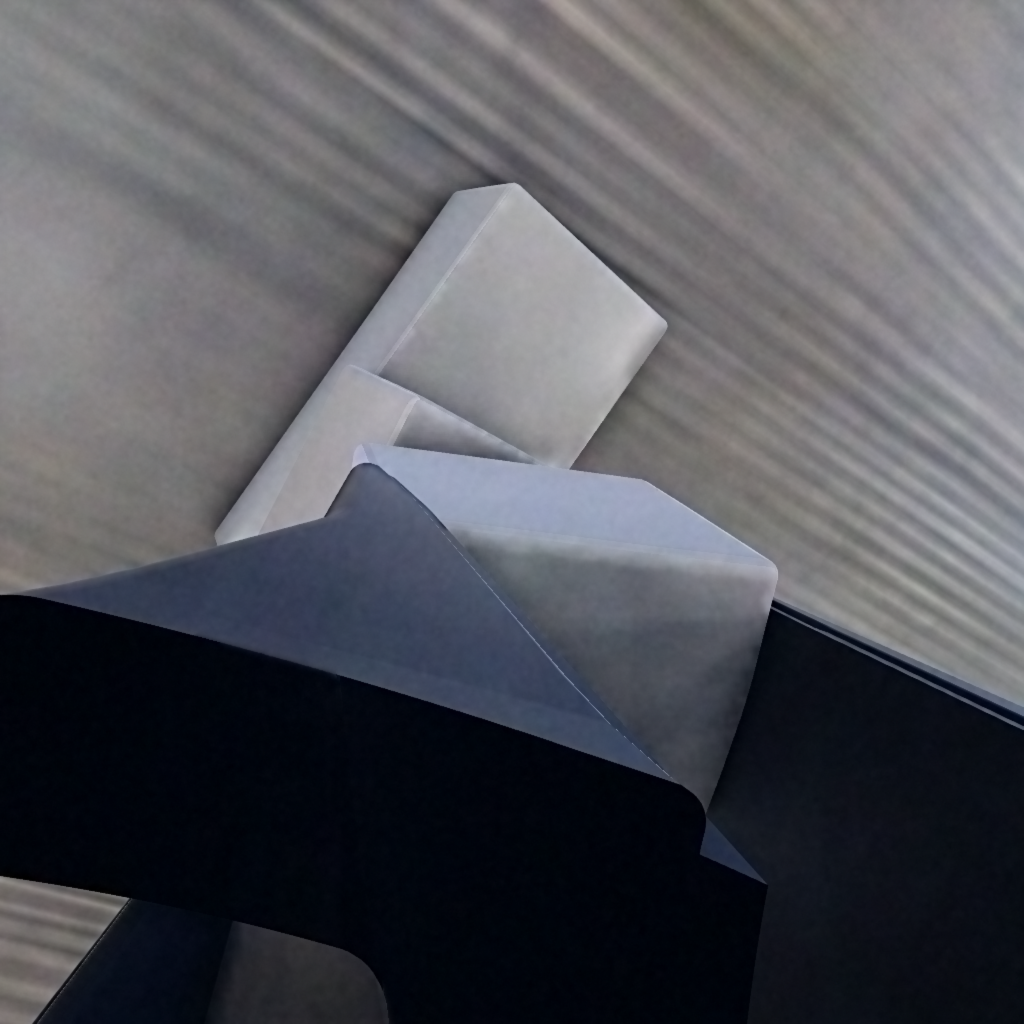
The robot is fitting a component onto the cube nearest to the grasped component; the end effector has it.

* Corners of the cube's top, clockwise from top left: (418, 394), (648, 519), (518, 758), (273, 668)
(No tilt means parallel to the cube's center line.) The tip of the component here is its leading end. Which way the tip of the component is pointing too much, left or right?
It points too much to the right.
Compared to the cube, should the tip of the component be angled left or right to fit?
Left.
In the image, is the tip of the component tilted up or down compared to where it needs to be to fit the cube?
down
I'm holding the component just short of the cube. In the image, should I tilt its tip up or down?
Up
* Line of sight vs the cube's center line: 28 degrees
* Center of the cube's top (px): (471, 589)
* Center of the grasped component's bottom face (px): (482, 606)
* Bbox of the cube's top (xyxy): [273, 394, 648, 758]
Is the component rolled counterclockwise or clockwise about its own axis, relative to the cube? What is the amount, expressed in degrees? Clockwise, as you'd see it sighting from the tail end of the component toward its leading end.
Counterclockwise, 20 degrees
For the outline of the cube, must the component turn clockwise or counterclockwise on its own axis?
Clockwise
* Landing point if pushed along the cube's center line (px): (468, 593)
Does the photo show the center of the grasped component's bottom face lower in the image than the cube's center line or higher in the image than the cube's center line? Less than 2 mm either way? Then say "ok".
ok
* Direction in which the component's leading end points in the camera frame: [-0.21, -0.24, 0.95]
